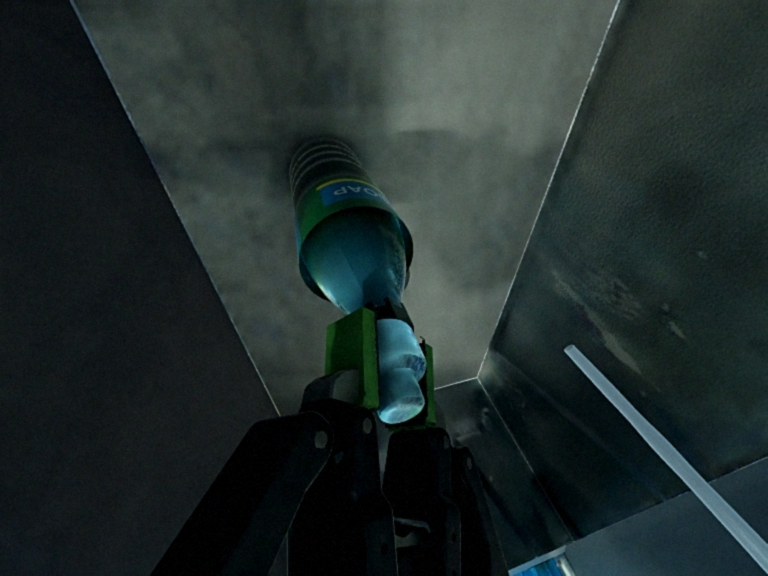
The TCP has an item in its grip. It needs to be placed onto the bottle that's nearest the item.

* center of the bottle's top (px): [389, 340]
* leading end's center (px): [378, 343]
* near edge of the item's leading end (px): [369, 320]
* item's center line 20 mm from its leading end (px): [391, 378]
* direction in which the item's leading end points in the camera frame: [-0.29, -0.62, 0.73]
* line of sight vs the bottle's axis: 53.0°
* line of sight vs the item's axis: 52.6°
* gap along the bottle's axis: 4.4 mm
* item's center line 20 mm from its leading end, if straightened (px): [390, 378]

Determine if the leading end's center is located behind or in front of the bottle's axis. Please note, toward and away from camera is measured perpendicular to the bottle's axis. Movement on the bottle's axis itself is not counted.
in front

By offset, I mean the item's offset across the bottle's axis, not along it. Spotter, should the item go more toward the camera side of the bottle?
No
